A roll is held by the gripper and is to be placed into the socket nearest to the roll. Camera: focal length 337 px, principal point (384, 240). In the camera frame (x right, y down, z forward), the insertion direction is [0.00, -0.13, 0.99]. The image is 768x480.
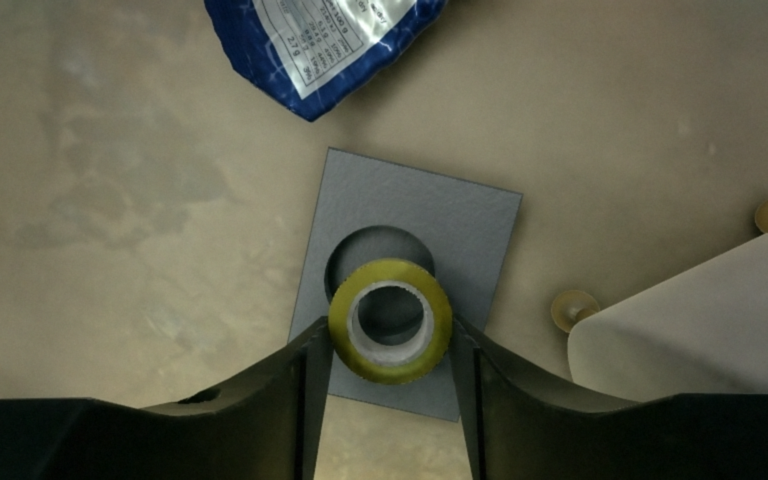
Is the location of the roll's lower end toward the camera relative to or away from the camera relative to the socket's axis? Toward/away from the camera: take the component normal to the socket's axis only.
Away
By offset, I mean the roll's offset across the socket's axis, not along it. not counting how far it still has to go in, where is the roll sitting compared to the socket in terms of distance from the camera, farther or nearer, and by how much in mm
farther, 11.2 mm
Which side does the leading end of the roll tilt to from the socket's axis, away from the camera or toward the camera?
Away
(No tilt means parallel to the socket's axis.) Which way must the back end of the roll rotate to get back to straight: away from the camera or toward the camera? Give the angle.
Away from the camera, 6°
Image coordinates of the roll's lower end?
(390, 313)
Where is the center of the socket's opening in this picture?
(381, 282)
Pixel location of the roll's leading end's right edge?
(446, 312)
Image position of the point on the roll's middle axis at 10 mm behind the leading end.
(390, 318)
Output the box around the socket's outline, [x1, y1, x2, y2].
[324, 225, 438, 336]
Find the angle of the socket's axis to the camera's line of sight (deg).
15
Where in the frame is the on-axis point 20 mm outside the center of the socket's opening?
(380, 294)
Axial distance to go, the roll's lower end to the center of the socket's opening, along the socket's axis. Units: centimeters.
Can't tell exactly from nearly end-on: roughly 0.00 to 1.40 cm. A look from the side would help.
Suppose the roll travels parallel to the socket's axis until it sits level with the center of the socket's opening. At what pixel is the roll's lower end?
(390, 305)
